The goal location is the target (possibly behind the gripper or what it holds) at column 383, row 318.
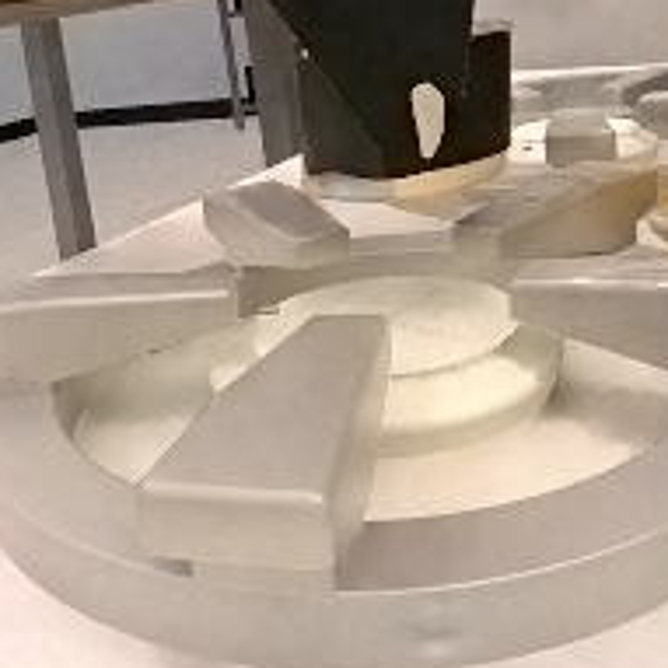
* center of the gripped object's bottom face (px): (404, 182)
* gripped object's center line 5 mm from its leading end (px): (400, 151)
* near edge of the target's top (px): (384, 374)
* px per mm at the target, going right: 6.4
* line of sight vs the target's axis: 70°
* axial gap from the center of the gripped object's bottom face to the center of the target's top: 19.0 mm
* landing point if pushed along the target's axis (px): (414, 297)
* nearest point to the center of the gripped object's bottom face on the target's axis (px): (373, 198)
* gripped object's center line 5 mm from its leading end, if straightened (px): (401, 151)

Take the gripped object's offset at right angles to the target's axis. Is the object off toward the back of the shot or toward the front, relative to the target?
Toward the back

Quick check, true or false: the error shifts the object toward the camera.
False

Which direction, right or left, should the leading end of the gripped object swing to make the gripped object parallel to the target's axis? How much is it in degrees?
1° left
